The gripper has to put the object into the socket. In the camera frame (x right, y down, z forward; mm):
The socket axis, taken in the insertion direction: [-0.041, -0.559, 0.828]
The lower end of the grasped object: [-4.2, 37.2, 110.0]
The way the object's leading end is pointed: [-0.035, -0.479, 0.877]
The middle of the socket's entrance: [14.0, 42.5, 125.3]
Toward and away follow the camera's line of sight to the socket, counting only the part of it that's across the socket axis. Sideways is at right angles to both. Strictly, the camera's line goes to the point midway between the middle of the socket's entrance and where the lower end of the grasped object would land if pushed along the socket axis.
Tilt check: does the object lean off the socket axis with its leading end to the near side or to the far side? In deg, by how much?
5 deg to the far side
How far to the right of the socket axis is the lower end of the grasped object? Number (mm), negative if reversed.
-18
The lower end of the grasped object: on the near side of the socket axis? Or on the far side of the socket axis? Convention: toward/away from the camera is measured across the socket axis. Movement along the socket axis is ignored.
near side
